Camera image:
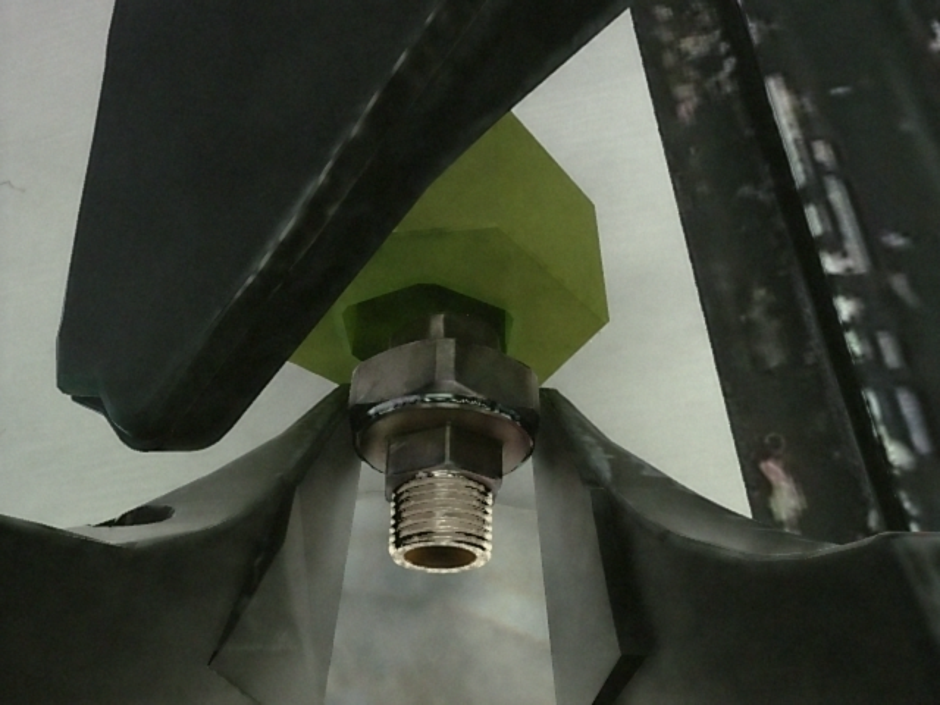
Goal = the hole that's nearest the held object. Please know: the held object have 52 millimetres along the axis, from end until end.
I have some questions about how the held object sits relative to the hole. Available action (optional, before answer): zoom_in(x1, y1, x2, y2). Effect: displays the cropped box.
zoom_in(140, 100, 610, 570)
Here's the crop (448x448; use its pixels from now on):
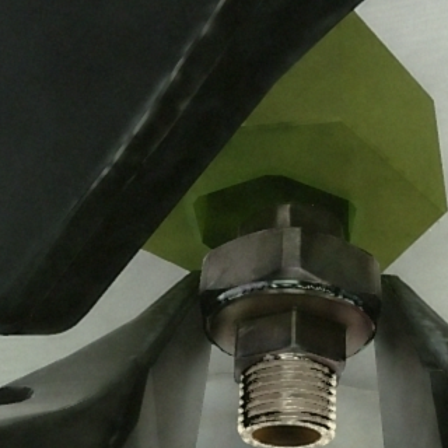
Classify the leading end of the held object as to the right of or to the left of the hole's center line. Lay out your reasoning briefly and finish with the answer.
Leading end at (293, 232), hole at (275, 226)
Gap along the axis ≈ 5.0 mm
Pushed straight in, it lands at (293, 216)
Its miss has a component of 17.5 px to the right
Scale that way ≈ 3.83 px/mm
Offset = 17.5 / 3.83 = 4.6 mm
So: Right
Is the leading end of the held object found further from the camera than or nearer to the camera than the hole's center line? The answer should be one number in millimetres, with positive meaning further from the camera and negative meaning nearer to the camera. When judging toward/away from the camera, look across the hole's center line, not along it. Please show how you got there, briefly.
Leading end at (293, 232), hole at (275, 226)
Gap along the axis ≈ 5.0 mm
Pushed straight in, it lands at (293, 216)
Its miss has a component of 10.8 px nearer to the camera
Scale that way ≈ 2.04 px/mm
Offset = 10.8 / 2.04 = 5.3 mm
So: -5.3
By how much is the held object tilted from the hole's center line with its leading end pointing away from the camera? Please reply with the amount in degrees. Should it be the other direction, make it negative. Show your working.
Leading end at (293, 232)
50 mm back along its center line: (286, 429)
If it were straight, that would be at (286, 436)
The difference has a component of 5.8 px nearer to the camera
At about 1.07 px/mm, that's 5.8 / 1.07 = 5.4 mm
Its rear end leans asin(5.4 / 50) = 6° that way, so its leading end points further from the camera
So: +6
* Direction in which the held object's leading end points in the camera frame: [0.00, -0.80, 0.60]
